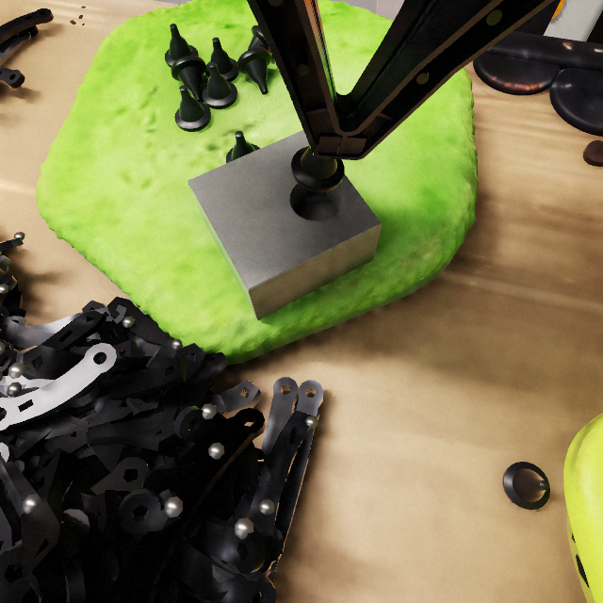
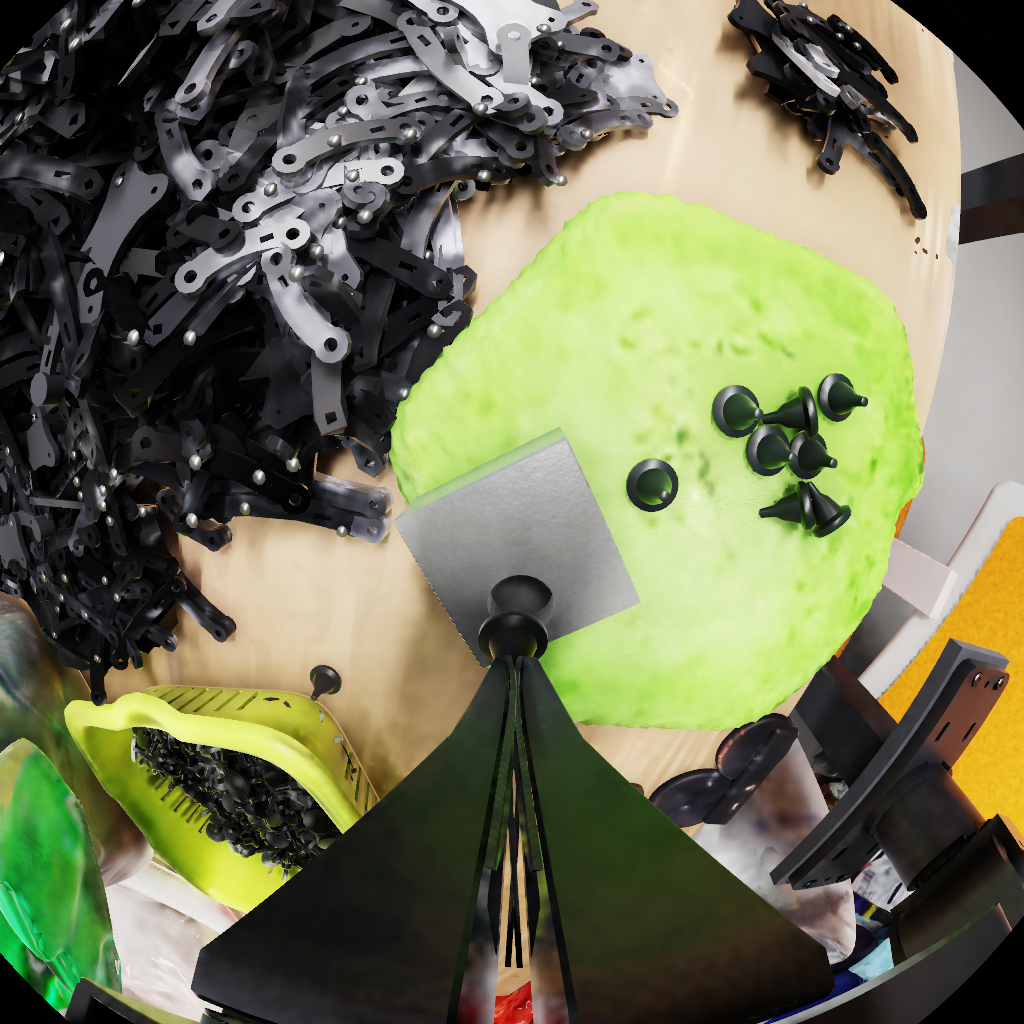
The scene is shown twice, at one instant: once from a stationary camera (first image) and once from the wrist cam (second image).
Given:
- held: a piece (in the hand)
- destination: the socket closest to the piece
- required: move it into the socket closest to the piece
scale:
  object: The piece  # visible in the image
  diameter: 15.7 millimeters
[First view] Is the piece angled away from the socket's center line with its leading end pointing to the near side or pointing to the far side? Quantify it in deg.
near side, 1°
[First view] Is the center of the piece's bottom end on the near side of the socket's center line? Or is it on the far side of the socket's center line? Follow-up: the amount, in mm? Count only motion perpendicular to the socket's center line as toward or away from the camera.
near side, 2 mm
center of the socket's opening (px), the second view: (521, 605)
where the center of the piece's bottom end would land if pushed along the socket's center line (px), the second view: (515, 605)
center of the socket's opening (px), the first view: (316, 198)
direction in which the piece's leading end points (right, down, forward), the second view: [0.03, -0.43, 0.90]
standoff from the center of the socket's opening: 15 mm
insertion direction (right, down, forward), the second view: [0.04, -0.28, 0.96]
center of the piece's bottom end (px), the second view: (513, 634)
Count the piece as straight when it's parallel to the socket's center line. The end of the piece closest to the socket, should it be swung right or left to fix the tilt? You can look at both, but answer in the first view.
It should be swung right.
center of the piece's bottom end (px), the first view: (316, 172)
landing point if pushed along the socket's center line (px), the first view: (316, 202)
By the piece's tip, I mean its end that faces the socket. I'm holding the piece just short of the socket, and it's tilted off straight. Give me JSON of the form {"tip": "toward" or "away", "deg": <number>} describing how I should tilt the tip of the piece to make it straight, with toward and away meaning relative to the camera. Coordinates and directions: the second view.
{"tip": "away", "deg": 9}
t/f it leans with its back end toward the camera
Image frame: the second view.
false
